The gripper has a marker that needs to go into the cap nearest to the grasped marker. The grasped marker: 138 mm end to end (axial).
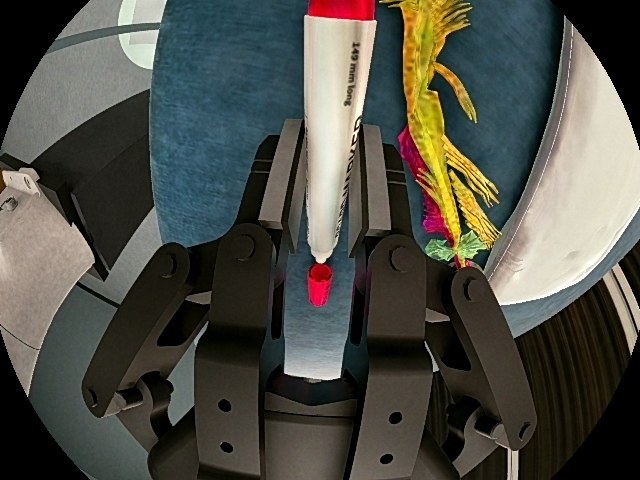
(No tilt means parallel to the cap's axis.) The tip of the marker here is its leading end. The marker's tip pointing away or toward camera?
away
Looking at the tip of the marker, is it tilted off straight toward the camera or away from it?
Away
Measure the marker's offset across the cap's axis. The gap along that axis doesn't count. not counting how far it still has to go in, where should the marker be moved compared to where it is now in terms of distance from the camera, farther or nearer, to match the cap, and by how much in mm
farther, 3 mm
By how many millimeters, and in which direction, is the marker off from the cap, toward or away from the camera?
3 mm toward the camera
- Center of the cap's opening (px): [319, 272]
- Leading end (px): [320, 263]
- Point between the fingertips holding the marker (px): [329, 155]
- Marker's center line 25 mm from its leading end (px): [322, 245]
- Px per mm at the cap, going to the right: 1.4
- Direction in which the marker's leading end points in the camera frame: [-0.03, 0.48, 0.87]
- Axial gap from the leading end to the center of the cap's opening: 14 mm
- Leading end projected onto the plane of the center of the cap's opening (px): [319, 275]
